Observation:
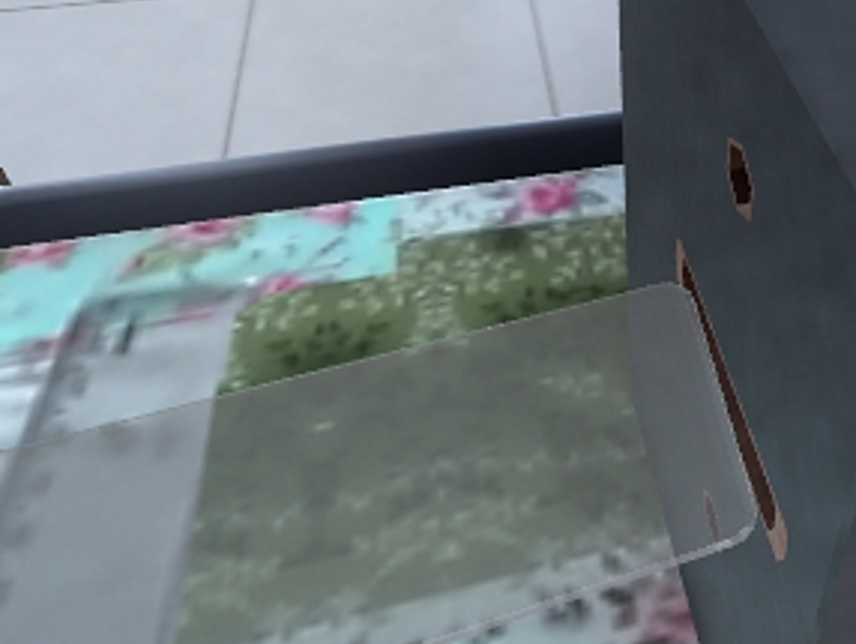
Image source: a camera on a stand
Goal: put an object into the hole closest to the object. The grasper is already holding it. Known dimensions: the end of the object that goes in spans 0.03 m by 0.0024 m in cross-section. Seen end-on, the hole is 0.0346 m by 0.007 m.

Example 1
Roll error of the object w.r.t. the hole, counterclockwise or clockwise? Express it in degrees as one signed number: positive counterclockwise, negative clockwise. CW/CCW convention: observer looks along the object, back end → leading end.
-12

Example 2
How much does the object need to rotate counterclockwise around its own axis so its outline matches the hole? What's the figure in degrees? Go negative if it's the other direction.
12

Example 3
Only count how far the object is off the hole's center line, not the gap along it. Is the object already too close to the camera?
Yes

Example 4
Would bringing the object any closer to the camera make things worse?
Yes

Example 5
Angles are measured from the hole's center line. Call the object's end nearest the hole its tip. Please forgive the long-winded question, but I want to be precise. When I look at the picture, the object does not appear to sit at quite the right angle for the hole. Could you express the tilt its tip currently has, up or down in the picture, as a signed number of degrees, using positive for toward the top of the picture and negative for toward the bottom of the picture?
+2°

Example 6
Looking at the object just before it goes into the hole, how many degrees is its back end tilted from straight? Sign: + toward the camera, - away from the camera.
-5°

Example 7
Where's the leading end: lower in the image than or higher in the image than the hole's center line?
Lower

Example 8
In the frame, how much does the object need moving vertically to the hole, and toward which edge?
1.3 mm, toward the top edge
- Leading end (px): [722, 396]
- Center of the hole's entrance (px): [723, 383]
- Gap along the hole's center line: 1.3 mm
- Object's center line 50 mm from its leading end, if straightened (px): [209, 529]
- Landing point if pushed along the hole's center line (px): [733, 393]
